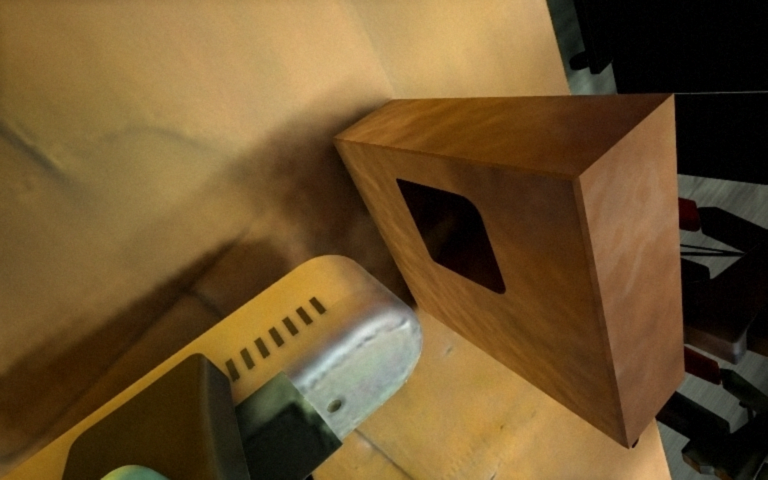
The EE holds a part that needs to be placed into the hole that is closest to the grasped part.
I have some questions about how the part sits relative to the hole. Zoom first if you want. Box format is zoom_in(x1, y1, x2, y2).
zoom_in(180, 30, 630, 480)
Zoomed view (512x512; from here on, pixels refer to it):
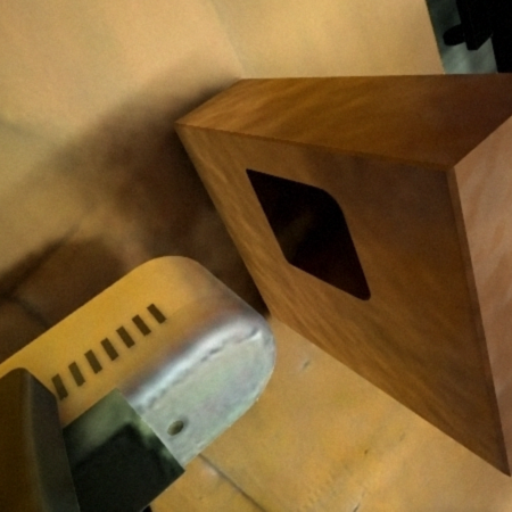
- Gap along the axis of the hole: 17.9 mm
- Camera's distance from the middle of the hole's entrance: 9.0 cm
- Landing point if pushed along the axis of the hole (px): (308, 242)
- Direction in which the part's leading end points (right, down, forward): [0.77, -0.57, 0.28]
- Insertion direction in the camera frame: [0.76, -0.59, 0.29]
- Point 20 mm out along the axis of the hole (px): (226, 299)

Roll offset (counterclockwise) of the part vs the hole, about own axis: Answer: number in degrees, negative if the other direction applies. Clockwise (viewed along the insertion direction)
-8

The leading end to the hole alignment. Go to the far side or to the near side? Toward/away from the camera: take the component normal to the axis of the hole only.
Near side
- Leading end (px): (239, 300)

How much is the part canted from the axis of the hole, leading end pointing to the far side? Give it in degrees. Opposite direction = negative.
-1
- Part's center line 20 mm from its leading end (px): (150, 372)
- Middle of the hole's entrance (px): (306, 234)
